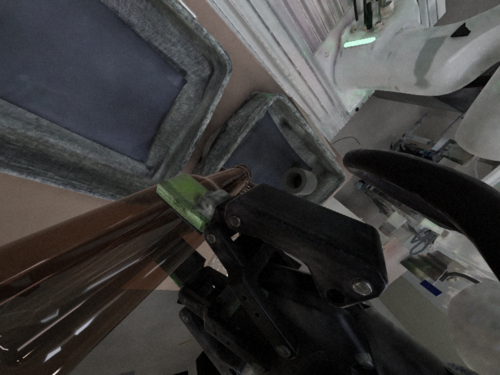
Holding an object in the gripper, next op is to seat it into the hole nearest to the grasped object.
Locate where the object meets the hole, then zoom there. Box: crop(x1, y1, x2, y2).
crop(170, 80, 350, 260)
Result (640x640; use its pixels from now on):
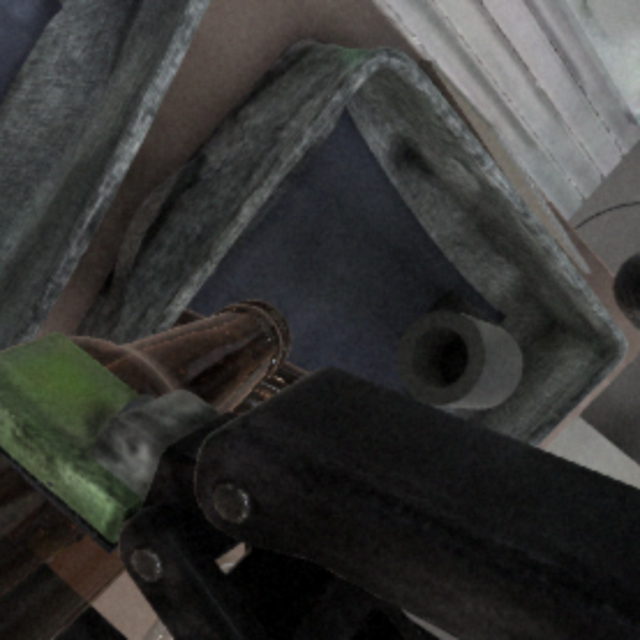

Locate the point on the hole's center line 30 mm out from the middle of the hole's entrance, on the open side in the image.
(413, 351)

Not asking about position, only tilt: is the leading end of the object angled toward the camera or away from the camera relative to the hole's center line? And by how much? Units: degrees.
Away, 19°

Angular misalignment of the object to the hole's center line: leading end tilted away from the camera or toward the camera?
Away

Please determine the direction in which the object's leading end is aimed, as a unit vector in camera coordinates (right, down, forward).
[0.40, -0.35, 0.85]

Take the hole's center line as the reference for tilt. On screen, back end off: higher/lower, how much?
Lower, 21°

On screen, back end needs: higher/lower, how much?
Higher, 21°

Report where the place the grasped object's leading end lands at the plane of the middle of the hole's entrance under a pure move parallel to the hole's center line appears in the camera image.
(451, 371)

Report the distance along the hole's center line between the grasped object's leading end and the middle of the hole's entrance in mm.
Unclear from this far: roughly 144 to 181 mm. A closer look would help.

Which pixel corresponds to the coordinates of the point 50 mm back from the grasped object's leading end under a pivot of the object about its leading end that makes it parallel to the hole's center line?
(142, 312)

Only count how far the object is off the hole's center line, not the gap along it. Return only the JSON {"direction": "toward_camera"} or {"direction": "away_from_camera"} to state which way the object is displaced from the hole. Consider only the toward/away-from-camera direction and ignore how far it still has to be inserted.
{"direction": "toward_camera"}

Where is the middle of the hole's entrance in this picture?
(439, 357)

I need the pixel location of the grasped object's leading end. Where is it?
(258, 334)

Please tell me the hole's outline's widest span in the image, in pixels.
61 px

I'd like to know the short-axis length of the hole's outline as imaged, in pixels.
55 px

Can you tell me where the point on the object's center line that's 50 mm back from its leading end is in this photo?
(180, 386)
